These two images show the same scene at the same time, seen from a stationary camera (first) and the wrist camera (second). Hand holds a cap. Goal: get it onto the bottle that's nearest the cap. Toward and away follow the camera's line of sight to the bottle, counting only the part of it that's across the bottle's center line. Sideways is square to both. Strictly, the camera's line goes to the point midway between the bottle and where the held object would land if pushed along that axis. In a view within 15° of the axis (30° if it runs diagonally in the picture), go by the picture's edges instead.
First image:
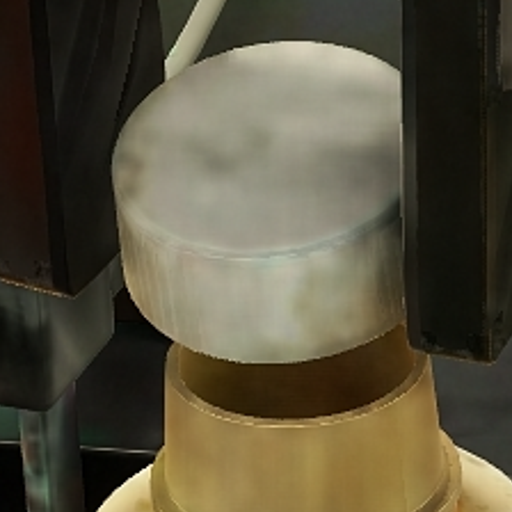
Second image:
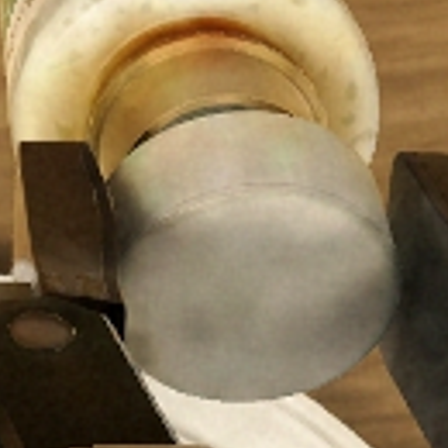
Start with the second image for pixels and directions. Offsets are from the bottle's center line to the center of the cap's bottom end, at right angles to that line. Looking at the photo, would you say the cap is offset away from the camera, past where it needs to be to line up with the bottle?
No

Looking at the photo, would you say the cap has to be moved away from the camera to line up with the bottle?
Yes

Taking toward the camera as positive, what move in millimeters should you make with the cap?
-1.8 mm

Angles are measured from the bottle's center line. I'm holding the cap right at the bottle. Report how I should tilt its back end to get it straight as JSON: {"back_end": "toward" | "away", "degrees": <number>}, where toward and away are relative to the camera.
{"back_end": "toward", "degrees": 14.6}
